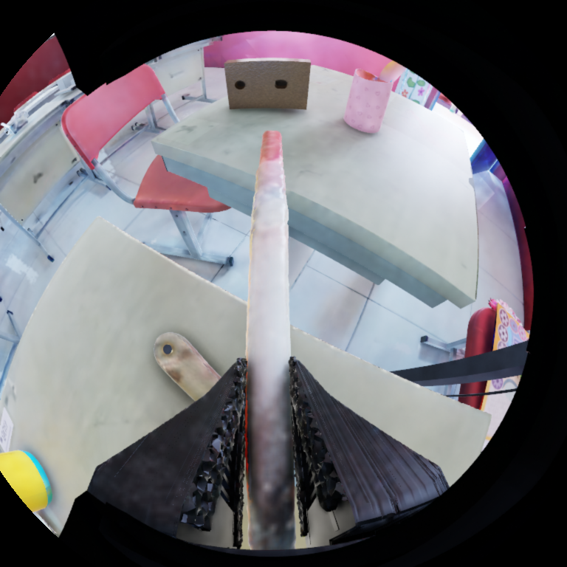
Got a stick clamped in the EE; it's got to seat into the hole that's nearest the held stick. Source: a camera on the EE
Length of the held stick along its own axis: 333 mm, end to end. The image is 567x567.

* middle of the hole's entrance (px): (280, 84)
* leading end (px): (272, 137)
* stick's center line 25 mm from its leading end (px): (271, 147)
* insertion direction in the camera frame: [0.04, -0.91, 0.40]
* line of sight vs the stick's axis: 24 degrees
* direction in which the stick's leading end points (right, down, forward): [-0.02, -0.87, 0.50]

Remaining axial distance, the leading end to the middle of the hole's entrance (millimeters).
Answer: Hard to tell from this far: roughly 161 to 204 mm. A closer look would settle it.
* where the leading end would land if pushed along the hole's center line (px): (280, 84)
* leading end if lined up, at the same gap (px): (272, 137)
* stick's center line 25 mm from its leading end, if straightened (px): (270, 150)

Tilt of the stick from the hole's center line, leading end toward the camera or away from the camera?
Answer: away

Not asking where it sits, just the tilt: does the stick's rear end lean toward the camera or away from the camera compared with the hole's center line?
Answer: toward

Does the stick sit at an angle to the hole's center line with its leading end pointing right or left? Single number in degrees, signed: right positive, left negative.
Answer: -2

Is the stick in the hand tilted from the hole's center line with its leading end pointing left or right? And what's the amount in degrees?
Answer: left, 2 degrees
